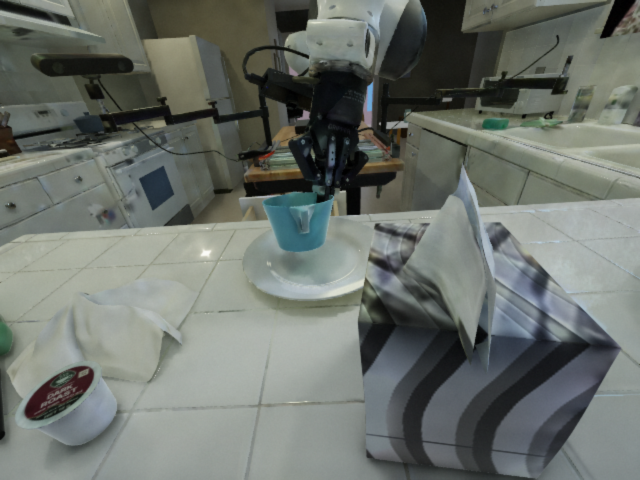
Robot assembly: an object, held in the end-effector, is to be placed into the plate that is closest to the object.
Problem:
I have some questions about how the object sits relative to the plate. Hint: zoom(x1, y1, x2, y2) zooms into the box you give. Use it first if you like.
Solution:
zoom(190, 110, 450, 370)
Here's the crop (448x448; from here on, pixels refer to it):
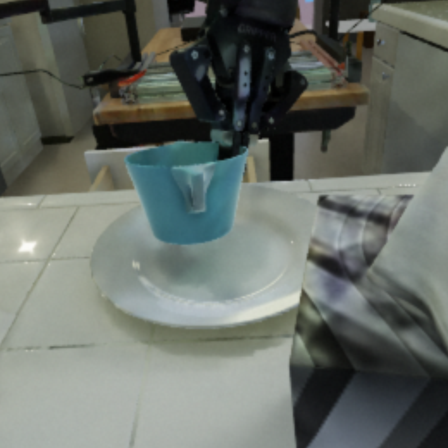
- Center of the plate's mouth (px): [214, 238]
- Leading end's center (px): [193, 230]
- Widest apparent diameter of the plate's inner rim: 239 px
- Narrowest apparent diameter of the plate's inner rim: 133 px
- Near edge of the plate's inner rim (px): [226, 319]
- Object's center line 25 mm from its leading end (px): [190, 202]
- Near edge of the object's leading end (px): [194, 245]
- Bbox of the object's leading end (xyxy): [153, 217, 232, 246]
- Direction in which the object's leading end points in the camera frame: [0.07, 0.94, 0.34]
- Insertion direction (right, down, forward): [0.07, 0.86, 0.51]
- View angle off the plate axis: 57 deg
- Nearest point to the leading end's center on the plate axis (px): [213, 227]
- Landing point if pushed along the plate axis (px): [194, 241]
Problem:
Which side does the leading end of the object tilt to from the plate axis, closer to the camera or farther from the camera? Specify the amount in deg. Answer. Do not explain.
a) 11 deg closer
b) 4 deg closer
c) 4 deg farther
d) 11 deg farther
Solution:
a
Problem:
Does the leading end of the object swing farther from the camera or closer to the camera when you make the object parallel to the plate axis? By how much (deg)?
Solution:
11 deg farther
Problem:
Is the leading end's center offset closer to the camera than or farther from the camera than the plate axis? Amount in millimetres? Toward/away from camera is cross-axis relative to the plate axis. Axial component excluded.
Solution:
Hard to tell from this view: somewhere between 10 mm closer and 2 mm farther. A closer look or another angle would help.
